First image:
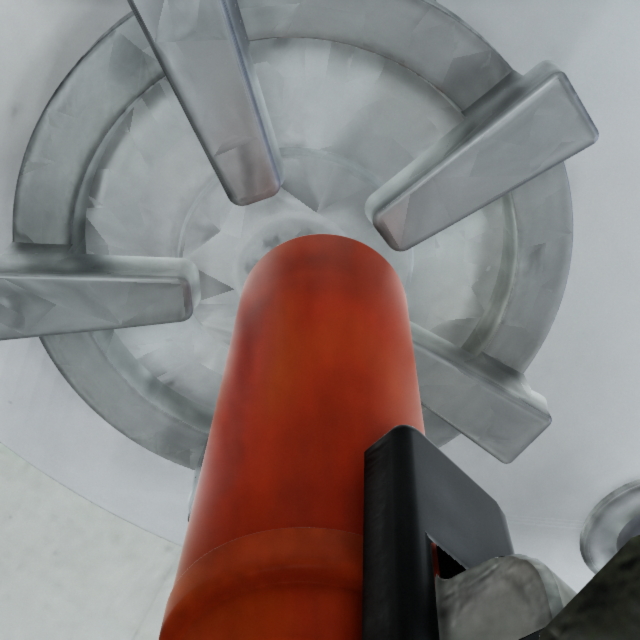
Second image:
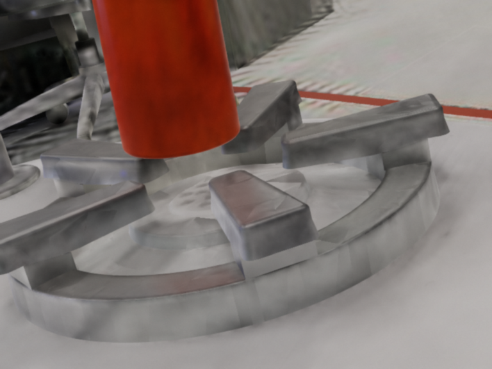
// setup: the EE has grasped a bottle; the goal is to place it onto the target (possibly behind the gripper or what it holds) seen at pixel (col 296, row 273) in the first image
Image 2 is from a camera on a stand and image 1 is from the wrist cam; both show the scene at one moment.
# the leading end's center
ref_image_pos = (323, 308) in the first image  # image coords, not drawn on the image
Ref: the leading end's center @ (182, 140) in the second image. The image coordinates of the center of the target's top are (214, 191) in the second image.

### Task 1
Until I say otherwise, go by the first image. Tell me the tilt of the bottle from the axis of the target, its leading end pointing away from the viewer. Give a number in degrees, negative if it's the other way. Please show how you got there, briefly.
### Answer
Leading end at (323, 308)
50 mm back along its center line: (311, 456)
If it were straight, that would be at (335, 452)
The difference has a component of 3.1 px away from the viewer
At about 5.1 px/mm, that's 3.1 / 5.1 = 0.6 mm
Its tail end leans asin(0.6 / 50) = 1° that way, so its leading end points toward the viewer
Answer: -1
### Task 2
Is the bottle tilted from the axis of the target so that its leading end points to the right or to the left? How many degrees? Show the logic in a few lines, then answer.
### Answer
Leading end at (323, 308)
50 mm back along its center line: (311, 456)
If it were straight, that would be at (335, 452)
The difference has a component of 24.3 px to the left
At about 6.35 px/mm, that's 24.3 / 6.35 = 3.8 mm
Its tail end leans asin(3.8 / 50) = 4° that way, so its leading end points to the right
Answer: right, 4°
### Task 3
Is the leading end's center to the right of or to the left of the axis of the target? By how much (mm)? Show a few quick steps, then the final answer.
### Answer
Leading end at (323, 308), target at (296, 273)
Gap along the axis ≈ 17.7 mm
Pushed straight on, it lands at (320, 275)
Its miss has a component of 24.6 px to the right
Scale that way ≈ 4.24 px/mm
Offset = 24.6 / 4.24 = 5.8 mm
Answer: right, 5.8 mm
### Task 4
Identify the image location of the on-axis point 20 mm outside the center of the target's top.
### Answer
(296, 312)
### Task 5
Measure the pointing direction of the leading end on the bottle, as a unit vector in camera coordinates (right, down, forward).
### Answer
[0.04, -0.48, 0.88]
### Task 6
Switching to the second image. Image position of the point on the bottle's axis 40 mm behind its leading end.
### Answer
(158, 7)
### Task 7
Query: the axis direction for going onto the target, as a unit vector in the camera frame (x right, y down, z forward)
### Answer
[0.22, 0.92, 0.33]
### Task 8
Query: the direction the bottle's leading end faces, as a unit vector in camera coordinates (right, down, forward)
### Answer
[0.15, 0.94, 0.32]
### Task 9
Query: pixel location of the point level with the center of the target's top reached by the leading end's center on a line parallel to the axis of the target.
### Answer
(196, 194)
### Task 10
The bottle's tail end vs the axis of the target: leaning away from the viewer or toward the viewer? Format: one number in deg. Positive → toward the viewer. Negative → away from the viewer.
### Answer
0
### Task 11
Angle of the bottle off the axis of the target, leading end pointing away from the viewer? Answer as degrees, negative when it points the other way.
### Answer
0
